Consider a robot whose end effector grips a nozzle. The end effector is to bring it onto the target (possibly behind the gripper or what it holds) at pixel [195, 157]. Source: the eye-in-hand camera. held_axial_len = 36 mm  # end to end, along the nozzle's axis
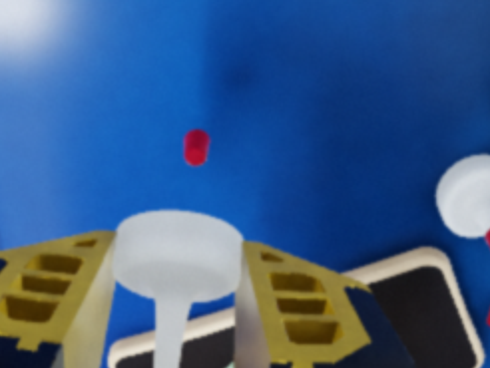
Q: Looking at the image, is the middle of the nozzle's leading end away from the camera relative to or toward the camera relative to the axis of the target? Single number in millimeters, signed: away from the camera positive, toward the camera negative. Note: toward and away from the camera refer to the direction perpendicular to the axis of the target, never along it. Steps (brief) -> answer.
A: Leading end at [179, 239], target at [195, 157]
Gap along the axis ≈ 46.7 mm
Pushed straight on, it lands at [190, 145]
Its miss has a component of 11.9 px toward the camera
Scale that way ≈ 2.78 px/mm
Offset = 11.9 / 2.78 = 4.3 mm
So: -4.3
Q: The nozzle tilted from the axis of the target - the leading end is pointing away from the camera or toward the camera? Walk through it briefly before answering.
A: Leading end at [179, 239]
30 mm back along its center line: [167, 353]
If it were straight, that would be at [169, 323]
The difference has a component of 39.8 px away from the camera
At about 3.0 px/mm, that's 39.8 / 3.0 = 13.3 mm
Its rear end leans asin(13.3 / 30) = 26° that way, so its leading end points toward the camera
So: Toward
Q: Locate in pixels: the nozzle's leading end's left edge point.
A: [115, 233]
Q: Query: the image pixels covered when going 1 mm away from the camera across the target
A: 2.8
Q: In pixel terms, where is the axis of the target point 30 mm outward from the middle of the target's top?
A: [190, 215]
